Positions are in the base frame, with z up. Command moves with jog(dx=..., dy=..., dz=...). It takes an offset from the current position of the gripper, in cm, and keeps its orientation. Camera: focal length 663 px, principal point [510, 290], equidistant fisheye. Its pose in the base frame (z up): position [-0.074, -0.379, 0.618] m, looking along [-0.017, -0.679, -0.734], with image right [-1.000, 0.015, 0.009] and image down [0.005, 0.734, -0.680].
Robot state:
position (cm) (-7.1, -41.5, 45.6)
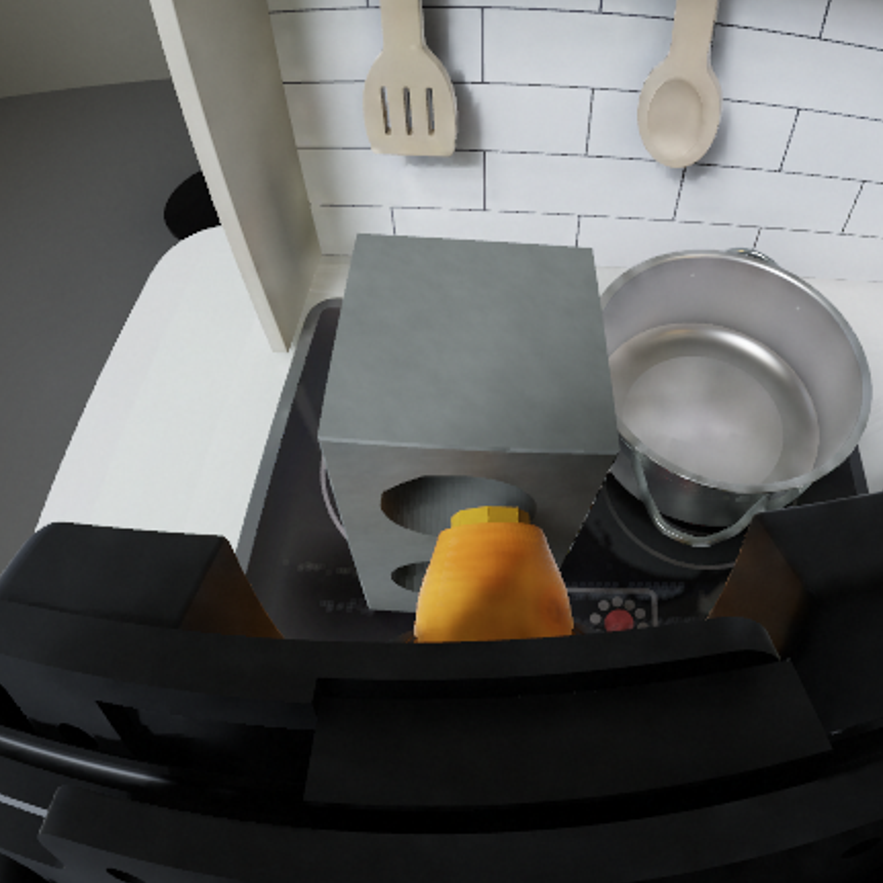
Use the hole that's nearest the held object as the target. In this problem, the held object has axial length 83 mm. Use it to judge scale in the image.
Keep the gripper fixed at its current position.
jog(dx=0.0, dy=0.0, dz=0.0)
